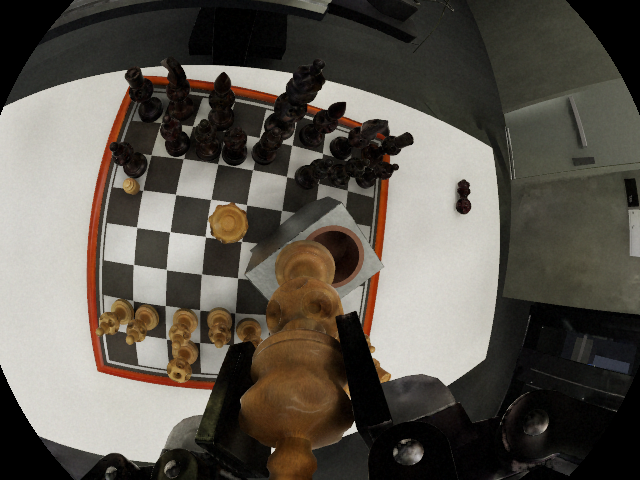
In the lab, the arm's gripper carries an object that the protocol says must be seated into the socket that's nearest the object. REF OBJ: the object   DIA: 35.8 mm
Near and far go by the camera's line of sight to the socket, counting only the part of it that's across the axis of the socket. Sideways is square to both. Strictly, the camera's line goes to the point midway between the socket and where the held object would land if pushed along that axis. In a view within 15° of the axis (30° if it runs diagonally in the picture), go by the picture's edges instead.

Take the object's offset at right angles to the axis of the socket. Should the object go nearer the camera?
No
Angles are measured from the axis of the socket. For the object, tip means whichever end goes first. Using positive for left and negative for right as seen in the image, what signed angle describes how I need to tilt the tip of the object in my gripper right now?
4.5°
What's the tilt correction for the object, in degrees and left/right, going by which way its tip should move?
4.5° left
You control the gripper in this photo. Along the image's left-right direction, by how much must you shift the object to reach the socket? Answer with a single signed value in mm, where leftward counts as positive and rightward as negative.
-18.9 mm
